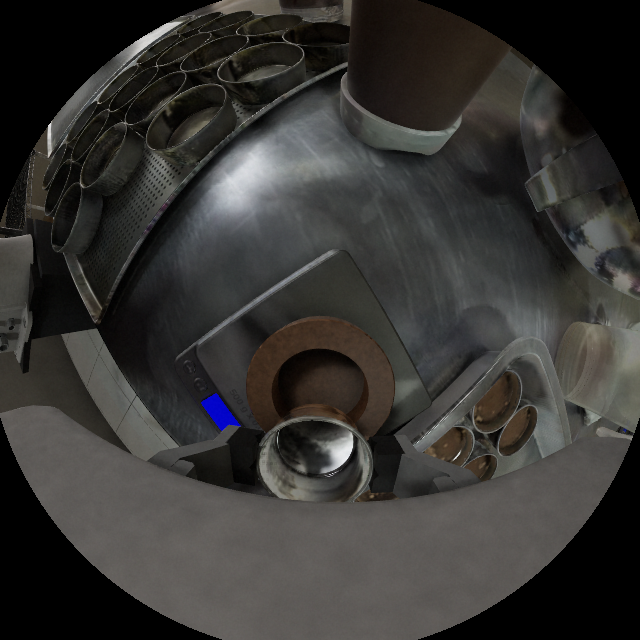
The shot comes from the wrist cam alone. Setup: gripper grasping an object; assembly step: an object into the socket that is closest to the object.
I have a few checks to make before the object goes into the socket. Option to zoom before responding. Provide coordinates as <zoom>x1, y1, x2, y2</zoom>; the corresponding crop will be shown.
<zoom>200, 300, 440, 540</zoom>
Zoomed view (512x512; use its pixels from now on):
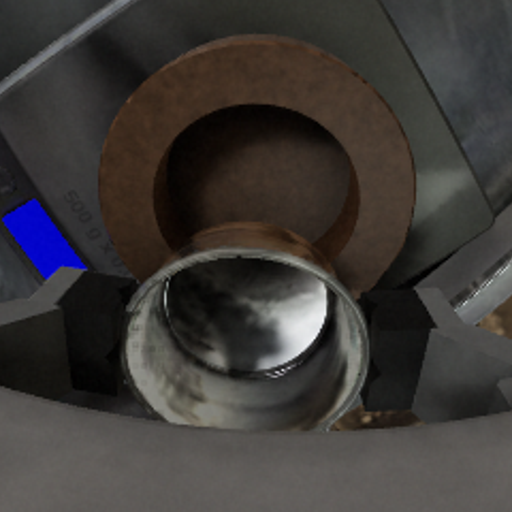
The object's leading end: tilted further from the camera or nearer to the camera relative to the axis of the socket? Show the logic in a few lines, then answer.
Leading end at x=247, y=305
20 mm back along its center line: x=243, y=352
If it were straight, that would be at x=241, y=367
The difference has a component of 13.8 px nearer to the camera
At about 4.02 px/mm, that's 13.8 / 4.02 = 3.4 mm
Its rear end leans asin(3.4 / 20) = 10° that way, so its leading end points further from the camera
So: further
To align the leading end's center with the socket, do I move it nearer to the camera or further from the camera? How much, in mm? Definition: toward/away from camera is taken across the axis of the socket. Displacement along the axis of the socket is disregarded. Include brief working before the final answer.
Leading end at x=247, y=305, socket at x=255, y=205
Gap along the axis ≈ 5.8 mm
Pushed straight in, it lands at x=248, y=290
Its miss has a component of 85.6 px further from the camera
Scale that way ≈ 4.02 px/mm
Offset = 85.6 / 4.02 = 21.3 mm
So: 21.3 mm nearer
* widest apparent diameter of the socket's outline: 207 px
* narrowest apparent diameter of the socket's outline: 186 px
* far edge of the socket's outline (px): x=248, y=291
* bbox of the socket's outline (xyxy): [152, 104, 359, 290]
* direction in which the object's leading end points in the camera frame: [0.01, 0.09, 1.00]
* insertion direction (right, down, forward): [0.03, -0.09, 1.00]
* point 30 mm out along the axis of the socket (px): x=249, y=284
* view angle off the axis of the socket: 24 degrees
